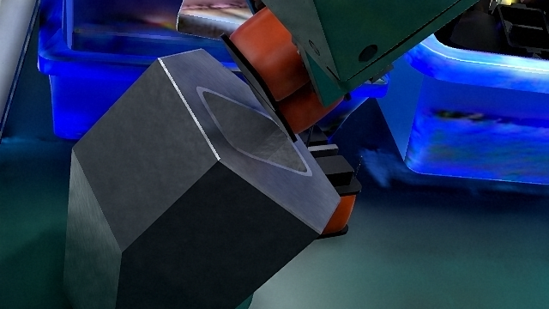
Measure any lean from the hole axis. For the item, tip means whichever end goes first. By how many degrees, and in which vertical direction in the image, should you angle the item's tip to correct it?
7° down
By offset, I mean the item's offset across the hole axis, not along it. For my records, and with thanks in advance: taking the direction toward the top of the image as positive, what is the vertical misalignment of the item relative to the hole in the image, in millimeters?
+11.2 mm
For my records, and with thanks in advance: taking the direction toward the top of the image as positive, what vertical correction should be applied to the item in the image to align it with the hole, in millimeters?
-11.2 mm
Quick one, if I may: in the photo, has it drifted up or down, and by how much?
Up, 11.2 mm
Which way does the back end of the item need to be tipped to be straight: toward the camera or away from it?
The back end needs to be tipped toward the camera.
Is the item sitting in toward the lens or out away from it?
in
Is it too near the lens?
Yes
